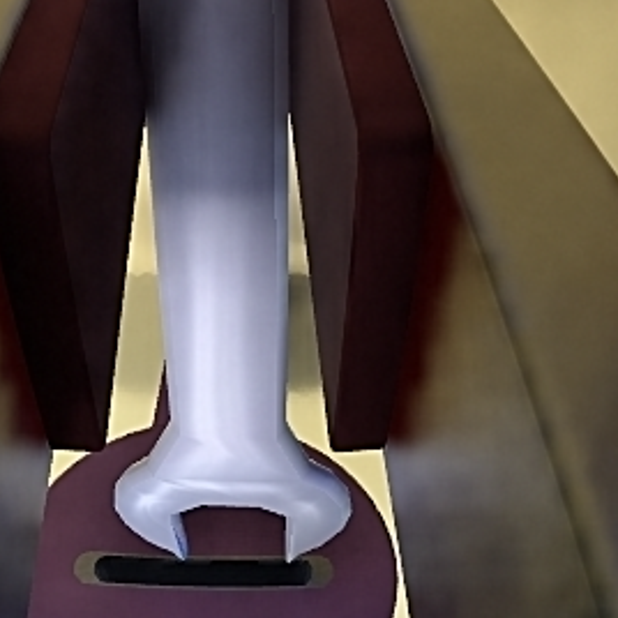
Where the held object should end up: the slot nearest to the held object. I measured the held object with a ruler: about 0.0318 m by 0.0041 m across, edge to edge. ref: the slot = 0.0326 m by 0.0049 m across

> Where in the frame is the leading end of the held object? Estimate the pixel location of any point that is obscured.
(235, 555)

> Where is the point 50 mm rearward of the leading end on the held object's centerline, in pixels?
(229, 366)

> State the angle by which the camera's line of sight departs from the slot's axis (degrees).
18°

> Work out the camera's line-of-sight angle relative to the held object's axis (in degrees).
25°

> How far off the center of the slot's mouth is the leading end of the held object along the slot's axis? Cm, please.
0.35 cm

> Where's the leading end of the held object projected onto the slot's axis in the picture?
(201, 566)

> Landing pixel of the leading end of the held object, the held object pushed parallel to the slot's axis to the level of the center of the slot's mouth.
(235, 561)

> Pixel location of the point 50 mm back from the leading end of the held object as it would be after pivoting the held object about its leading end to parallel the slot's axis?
(228, 407)

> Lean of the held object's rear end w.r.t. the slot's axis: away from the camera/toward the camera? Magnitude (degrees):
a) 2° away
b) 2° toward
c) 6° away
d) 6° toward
c

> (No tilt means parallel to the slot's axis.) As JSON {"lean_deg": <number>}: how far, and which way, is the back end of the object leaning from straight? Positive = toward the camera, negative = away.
{"lean_deg": -6}

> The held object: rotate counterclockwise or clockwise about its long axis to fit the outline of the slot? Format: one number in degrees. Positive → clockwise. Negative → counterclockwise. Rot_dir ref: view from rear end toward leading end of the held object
-3

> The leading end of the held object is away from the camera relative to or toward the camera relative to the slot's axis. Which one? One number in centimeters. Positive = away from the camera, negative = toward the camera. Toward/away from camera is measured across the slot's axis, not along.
0.15

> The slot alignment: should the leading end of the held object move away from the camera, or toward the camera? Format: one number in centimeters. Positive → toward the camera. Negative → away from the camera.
0.15

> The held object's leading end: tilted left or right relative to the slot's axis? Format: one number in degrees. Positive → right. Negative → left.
-1

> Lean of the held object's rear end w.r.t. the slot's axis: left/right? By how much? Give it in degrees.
right, 1°

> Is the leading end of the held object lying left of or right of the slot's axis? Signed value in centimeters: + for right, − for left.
0.50

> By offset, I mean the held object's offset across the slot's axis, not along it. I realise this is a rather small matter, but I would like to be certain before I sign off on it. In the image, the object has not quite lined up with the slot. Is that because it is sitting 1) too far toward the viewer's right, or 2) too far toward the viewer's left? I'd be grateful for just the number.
1
